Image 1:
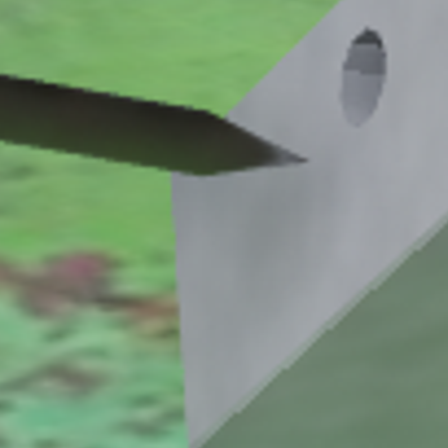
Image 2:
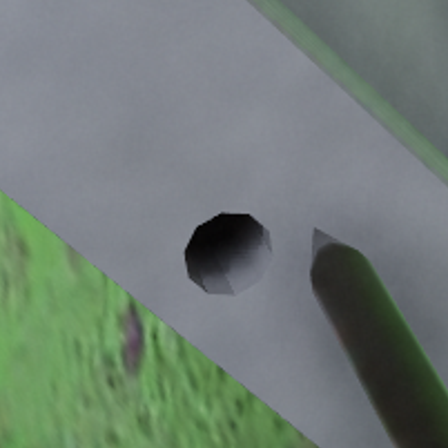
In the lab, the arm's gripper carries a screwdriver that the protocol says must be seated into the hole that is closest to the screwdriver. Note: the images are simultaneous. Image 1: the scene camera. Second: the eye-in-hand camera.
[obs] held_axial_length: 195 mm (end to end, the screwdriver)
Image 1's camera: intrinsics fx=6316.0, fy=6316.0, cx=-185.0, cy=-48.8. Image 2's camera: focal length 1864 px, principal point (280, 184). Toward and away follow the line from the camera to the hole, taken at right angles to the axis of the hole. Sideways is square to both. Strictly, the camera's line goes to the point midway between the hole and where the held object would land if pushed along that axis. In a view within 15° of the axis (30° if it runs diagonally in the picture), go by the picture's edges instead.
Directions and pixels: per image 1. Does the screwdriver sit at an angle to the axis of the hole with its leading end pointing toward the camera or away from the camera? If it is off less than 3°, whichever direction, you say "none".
Toward
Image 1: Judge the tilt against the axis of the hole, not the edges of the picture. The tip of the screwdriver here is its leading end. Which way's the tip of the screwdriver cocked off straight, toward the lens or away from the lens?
Toward
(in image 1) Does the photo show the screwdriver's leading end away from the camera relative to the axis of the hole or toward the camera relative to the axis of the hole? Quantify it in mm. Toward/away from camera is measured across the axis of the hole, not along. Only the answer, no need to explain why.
Toward, 2.1 mm
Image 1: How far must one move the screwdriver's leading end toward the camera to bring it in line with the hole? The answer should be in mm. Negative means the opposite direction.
-2.1
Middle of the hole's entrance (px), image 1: (362, 77)
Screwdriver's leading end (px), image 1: (310, 162)
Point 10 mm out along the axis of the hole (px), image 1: (262, 60)
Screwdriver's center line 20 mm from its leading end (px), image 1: (98, 124)
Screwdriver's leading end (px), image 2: (313, 227)
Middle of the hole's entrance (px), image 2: (228, 254)
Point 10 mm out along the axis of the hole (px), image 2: (249, 295)
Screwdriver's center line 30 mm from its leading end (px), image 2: (407, 394)
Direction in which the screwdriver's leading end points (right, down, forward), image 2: [-0.24, -0.44, 0.87]
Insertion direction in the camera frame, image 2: [-0.22, -0.35, 0.91]
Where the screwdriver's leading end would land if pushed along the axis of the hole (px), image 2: (302, 209)
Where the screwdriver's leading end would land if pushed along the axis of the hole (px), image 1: (357, 170)
